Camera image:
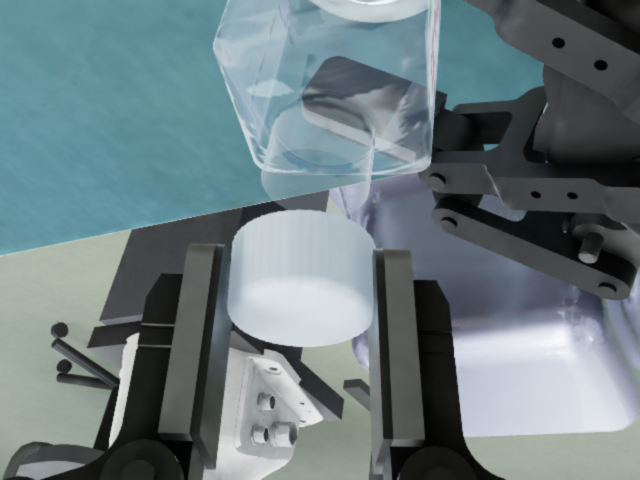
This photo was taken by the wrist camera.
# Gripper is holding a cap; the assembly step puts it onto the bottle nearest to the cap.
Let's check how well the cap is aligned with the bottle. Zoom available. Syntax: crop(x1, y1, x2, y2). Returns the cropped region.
crop(200, 0, 550, 350)
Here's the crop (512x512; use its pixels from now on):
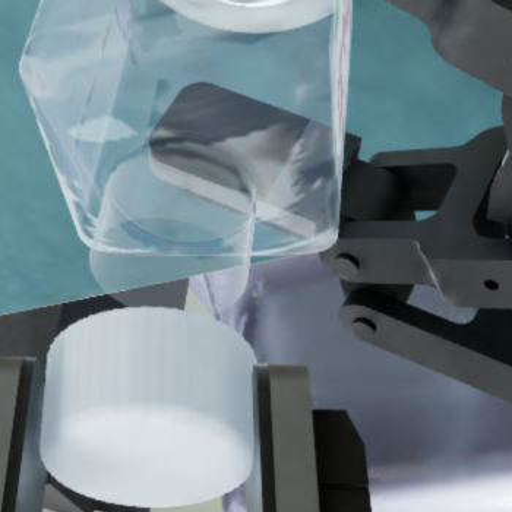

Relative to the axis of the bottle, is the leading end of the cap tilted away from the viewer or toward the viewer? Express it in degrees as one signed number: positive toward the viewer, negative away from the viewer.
1

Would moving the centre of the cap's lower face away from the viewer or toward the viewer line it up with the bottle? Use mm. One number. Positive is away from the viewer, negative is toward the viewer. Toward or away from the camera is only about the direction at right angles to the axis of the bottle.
0

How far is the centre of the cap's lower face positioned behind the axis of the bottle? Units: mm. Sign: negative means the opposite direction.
0

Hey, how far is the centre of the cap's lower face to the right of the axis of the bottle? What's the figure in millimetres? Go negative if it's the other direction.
0
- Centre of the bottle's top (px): x=182, y=189
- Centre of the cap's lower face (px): x=152, y=364
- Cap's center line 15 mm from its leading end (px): x=148, y=461
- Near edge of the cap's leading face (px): x=163, y=305
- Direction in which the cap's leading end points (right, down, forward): [0.02, -0.85, 0.53]
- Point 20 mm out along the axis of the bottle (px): x=163, y=288
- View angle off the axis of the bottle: 47 degrees
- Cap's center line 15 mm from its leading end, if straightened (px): x=134, y=458
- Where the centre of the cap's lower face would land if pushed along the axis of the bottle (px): x=185, y=188
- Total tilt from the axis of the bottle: 7 degrees
